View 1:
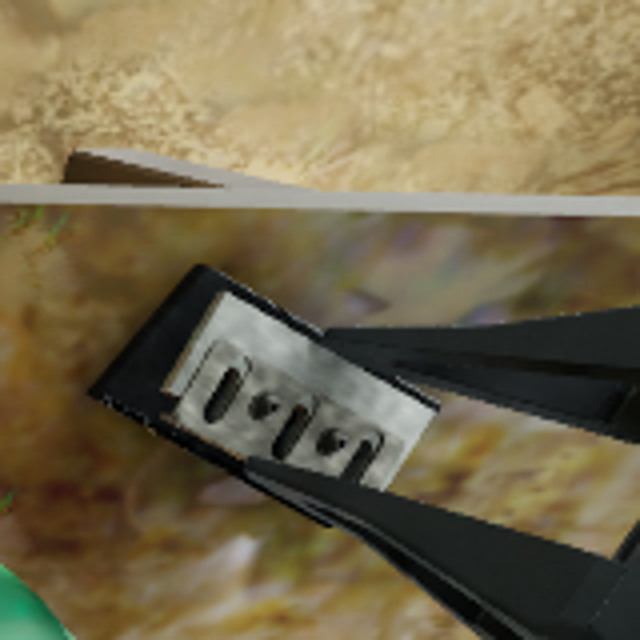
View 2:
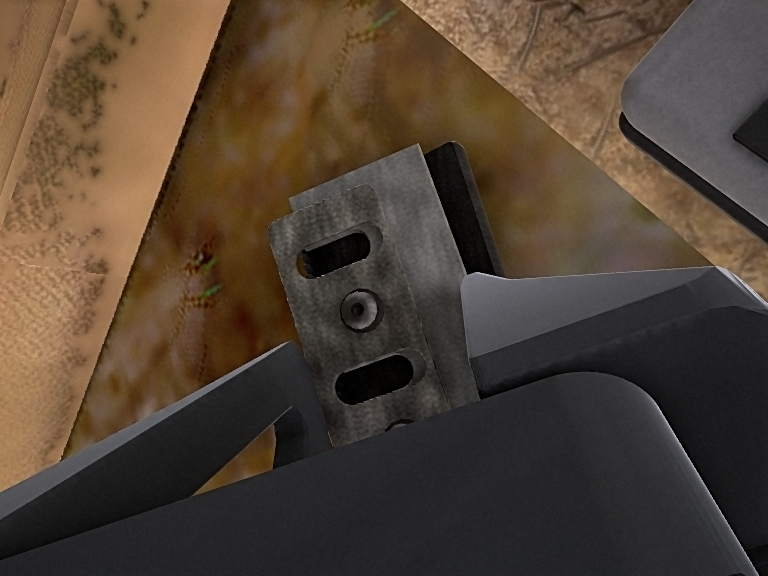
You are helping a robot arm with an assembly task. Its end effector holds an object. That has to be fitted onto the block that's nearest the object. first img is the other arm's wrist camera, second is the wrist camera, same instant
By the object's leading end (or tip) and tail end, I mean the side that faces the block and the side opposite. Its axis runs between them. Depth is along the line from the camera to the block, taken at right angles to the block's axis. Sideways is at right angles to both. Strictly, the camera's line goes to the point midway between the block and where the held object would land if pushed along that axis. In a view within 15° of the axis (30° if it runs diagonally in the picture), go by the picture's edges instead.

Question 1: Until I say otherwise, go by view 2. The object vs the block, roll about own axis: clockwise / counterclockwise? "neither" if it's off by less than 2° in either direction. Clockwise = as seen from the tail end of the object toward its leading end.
neither
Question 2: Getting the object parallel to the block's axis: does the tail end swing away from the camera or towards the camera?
Away
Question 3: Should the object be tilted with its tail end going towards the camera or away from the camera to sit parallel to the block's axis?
Away
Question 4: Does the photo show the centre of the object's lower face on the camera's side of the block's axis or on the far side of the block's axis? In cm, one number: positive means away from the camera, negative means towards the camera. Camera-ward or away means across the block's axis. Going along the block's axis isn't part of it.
-0.05
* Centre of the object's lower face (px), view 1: [289, 410]
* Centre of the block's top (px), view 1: [268, 402]
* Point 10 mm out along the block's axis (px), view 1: [292, 414]
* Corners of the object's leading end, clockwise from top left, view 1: [217, 290], [425, 410], [355, 520], [147, 411]
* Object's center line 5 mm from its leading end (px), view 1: [306, 412]
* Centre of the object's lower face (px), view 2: [405, 369]
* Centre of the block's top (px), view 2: [423, 369]
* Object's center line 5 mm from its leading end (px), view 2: [400, 369]
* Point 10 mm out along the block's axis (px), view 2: [399, 370]
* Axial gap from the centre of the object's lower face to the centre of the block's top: 0.84 cm
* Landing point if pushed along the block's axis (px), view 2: [425, 368]
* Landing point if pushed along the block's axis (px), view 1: [269, 400]
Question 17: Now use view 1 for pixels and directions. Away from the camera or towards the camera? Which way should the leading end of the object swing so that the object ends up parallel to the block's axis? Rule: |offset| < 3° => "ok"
Away
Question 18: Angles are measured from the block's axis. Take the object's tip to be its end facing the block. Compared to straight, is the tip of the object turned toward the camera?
Yes
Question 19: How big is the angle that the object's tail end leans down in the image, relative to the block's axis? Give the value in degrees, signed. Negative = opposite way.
-16
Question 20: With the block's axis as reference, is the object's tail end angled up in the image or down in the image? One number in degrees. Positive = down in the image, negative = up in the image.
-16
